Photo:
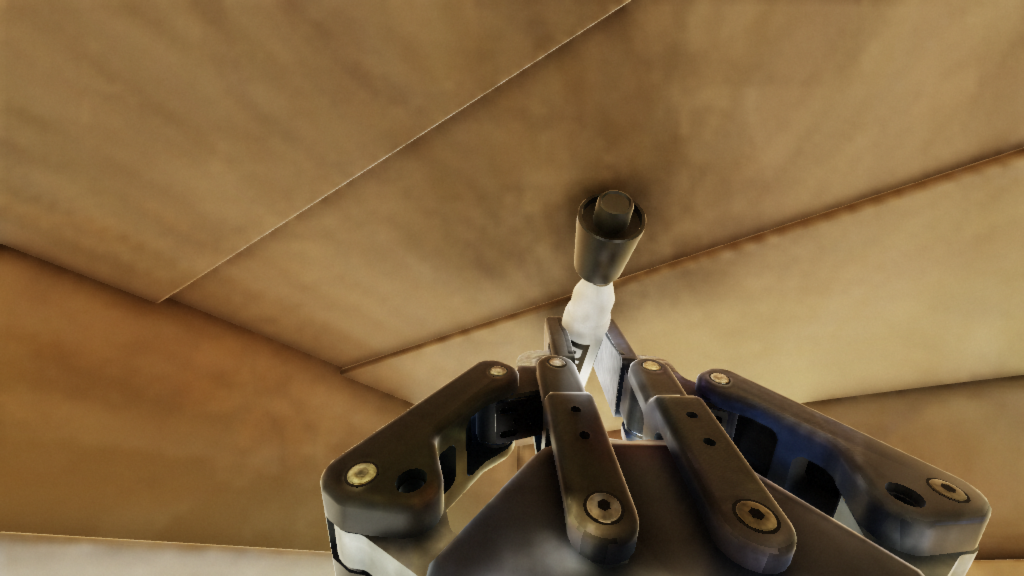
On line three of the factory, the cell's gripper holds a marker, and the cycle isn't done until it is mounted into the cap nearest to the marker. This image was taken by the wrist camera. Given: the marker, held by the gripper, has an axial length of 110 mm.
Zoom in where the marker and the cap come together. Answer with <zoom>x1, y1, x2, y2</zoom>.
<zoom>520, 200, 670, 350</zoom>
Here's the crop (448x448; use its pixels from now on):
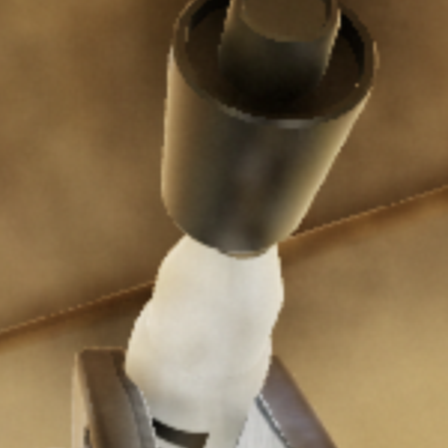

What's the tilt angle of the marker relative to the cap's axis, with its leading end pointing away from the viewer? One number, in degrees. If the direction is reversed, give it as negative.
4

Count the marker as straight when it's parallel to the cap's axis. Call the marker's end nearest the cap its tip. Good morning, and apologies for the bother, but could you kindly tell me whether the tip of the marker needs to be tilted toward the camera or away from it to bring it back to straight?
Toward

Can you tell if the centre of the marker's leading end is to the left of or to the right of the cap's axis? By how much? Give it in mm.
right, 1.6 mm

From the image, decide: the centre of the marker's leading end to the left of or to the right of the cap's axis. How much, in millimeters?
right, 1.6 mm

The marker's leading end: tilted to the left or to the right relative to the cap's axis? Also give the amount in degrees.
right, 1°

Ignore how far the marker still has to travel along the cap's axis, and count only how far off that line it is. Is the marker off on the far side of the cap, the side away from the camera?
No
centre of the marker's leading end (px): (238, 230)
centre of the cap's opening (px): (232, 195)
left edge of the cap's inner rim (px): (166, 177)
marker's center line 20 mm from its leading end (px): (204, 335)
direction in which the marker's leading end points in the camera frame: [0.04, -0.62, -0.78]
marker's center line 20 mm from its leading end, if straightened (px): (209, 326)
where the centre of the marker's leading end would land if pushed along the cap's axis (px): (244, 211)
